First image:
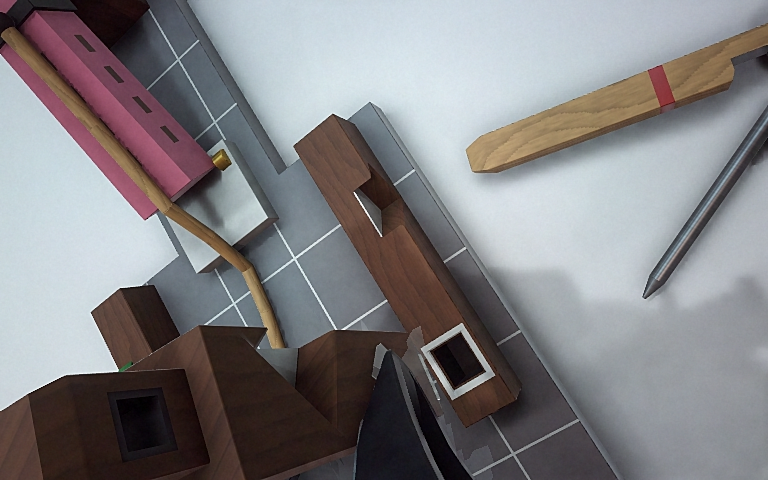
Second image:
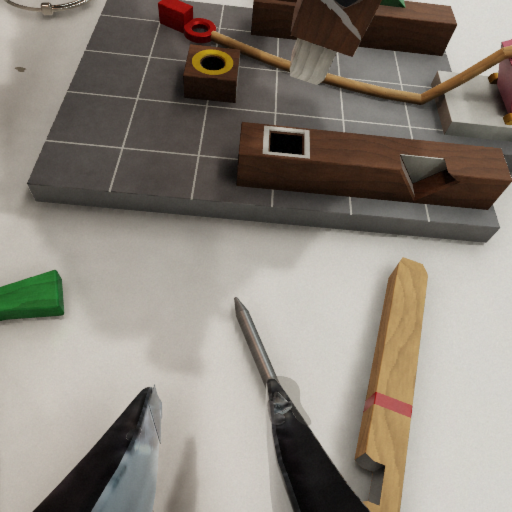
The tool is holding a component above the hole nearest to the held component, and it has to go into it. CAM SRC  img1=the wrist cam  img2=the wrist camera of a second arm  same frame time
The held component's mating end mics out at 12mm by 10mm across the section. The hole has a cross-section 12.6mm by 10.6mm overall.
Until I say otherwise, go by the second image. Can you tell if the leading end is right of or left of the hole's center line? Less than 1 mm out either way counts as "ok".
Right
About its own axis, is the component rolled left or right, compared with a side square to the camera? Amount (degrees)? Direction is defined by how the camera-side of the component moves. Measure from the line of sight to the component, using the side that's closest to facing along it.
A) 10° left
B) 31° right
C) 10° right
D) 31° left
C
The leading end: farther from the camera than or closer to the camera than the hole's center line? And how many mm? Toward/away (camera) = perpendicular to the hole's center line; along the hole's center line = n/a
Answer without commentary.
Farther, 3.5 mm
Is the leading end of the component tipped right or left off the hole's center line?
Left
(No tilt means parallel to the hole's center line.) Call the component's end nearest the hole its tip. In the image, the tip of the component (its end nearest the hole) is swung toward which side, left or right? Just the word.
left
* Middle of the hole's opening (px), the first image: (457, 361)
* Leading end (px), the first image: (418, 383)
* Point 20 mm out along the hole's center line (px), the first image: (440, 376)
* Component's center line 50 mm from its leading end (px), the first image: (315, 402)
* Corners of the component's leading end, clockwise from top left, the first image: (397, 370), (424, 357), (441, 396), (413, 409)
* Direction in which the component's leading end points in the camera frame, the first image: [0.42, 0.16, 0.89]
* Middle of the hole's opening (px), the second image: (286, 141)
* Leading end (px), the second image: (304, 73)
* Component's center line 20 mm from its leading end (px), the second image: (328, 18)
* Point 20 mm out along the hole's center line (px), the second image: (294, 98)
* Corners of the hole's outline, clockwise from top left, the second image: (269, 129), (303, 133), (303, 154), (268, 150)
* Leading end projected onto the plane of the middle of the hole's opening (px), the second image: (291, 136)
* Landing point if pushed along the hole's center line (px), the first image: (444, 361)
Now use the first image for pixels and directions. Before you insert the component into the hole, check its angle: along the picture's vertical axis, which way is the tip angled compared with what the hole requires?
Down
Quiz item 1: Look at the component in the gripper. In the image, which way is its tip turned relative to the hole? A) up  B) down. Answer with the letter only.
B
